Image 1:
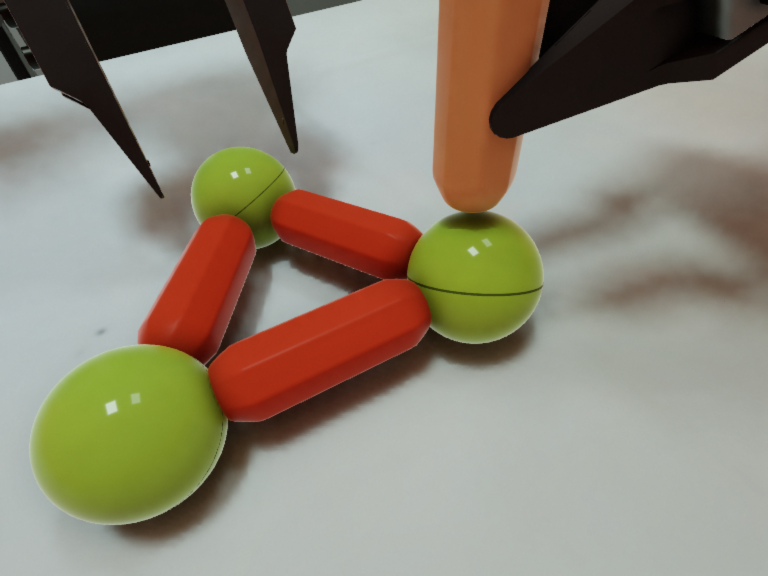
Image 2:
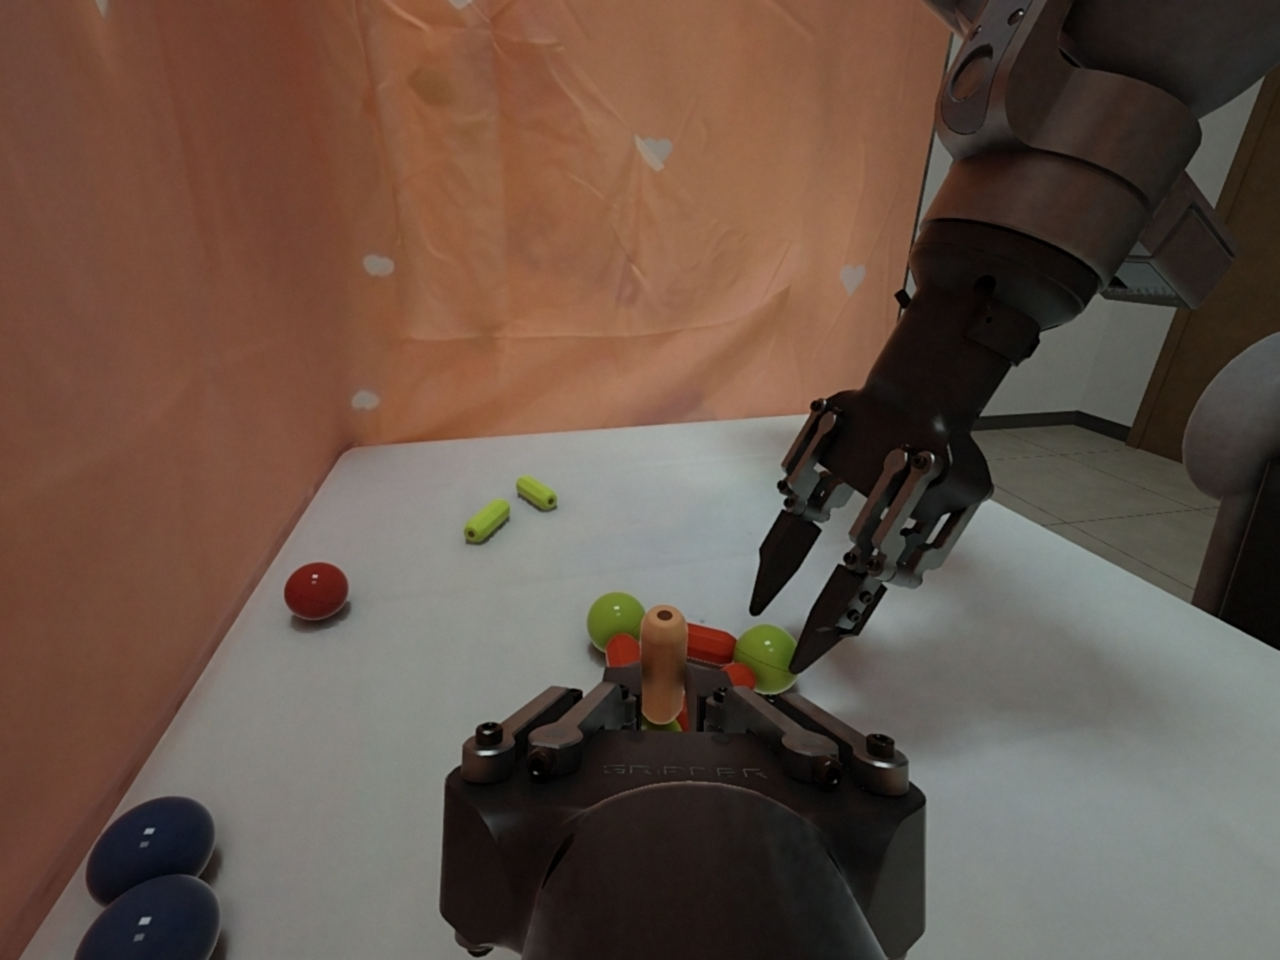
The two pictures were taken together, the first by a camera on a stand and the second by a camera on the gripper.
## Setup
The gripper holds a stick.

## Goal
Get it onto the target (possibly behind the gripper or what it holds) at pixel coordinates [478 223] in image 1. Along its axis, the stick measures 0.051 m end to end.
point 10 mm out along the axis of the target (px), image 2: (644, 697)
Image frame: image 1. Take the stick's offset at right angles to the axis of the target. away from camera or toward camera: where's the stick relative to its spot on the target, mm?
away from camera, 6.0 mm
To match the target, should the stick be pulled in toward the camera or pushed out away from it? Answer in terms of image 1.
Pulled in
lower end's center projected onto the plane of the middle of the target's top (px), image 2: (659, 717)
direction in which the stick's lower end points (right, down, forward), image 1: [0.04, 0.72, 0.70]
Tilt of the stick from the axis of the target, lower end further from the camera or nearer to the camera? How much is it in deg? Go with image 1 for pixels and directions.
2° nearer
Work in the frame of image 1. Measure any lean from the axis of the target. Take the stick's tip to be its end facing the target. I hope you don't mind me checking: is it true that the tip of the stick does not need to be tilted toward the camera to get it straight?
Yes
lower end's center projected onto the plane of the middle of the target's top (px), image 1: (469, 208)
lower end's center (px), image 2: (660, 712)
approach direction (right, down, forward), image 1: [0.08, 0.70, 0.71]
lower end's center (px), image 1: (470, 199)
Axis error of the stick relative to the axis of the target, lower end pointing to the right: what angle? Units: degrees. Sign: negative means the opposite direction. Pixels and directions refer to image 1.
-2
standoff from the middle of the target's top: 2.7 mm
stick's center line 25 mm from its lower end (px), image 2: (662, 666)
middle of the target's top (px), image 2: (644, 715)
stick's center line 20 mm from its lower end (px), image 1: (480, 115)
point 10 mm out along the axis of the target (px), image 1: (482, 186)
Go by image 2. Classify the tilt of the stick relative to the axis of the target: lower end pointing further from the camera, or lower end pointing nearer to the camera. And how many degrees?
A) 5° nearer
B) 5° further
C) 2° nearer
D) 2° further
D
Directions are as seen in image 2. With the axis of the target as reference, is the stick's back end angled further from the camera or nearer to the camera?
nearer
